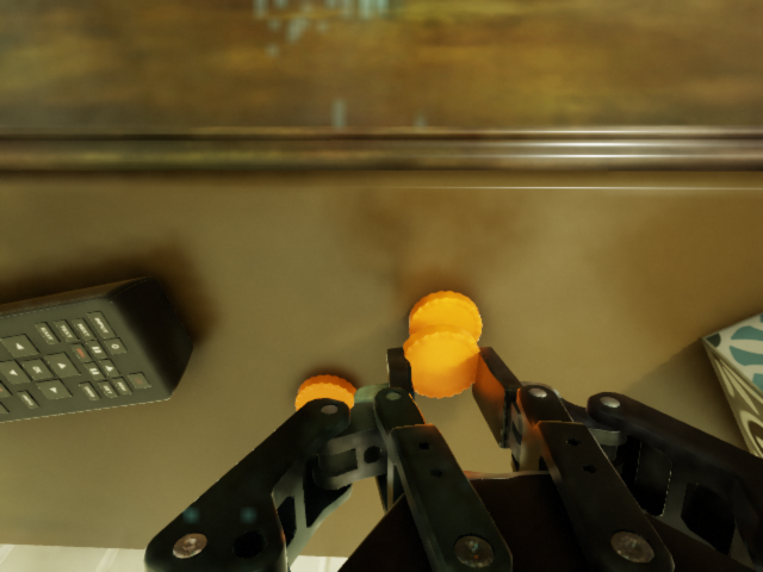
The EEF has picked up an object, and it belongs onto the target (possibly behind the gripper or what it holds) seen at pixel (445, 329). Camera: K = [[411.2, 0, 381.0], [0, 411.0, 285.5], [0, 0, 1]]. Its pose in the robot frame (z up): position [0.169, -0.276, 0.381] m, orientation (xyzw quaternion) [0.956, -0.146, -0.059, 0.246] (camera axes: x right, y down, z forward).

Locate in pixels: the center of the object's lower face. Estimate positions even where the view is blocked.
(439, 356)
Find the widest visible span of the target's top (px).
73
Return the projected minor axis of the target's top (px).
59
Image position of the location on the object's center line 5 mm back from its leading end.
(440, 364)
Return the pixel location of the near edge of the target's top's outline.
(441, 298)
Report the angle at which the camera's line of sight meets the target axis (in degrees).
36
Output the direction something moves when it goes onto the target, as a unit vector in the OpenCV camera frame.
[0.04, -0.49, 0.87]
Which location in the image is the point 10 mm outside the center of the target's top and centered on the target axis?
(447, 343)
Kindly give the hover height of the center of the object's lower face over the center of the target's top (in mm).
18
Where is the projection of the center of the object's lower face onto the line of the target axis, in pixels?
(449, 355)
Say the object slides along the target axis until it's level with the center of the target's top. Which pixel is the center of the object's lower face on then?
(435, 331)
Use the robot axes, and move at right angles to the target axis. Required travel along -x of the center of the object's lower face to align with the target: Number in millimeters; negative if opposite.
-4
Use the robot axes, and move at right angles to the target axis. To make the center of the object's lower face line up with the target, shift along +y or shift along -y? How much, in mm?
0 mm
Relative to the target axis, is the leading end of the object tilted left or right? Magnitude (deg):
4 degrees left
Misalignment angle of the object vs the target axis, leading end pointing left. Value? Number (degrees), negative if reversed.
4
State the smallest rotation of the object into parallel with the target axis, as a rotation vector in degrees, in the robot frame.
[1, -5, 0]
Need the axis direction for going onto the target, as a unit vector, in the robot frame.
[0.00, 0.00, -1.00]
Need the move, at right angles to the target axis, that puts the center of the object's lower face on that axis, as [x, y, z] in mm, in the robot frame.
[4.2, -0.5, 0.0]
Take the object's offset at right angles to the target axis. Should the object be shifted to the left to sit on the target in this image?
No
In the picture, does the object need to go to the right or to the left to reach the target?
It needs to go to the right.
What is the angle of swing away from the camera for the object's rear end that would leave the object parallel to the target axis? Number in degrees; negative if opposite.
2
